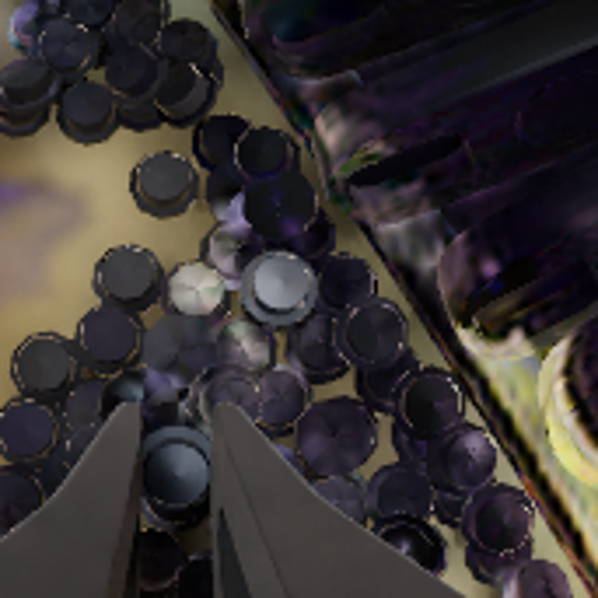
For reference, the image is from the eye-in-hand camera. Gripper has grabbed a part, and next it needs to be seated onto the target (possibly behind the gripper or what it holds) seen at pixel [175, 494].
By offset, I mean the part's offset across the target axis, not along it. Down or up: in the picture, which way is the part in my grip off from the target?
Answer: up
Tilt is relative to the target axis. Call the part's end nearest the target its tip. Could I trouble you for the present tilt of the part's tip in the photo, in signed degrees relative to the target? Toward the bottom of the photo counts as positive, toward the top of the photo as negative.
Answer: -16°
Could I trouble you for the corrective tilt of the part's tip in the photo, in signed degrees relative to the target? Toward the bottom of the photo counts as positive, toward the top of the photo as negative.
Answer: +16°
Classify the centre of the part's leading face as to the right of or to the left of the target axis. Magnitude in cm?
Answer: Right, 0.01 cm
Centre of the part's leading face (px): (175, 467)
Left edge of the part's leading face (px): (131, 467)
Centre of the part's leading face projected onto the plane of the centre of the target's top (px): (175, 469)
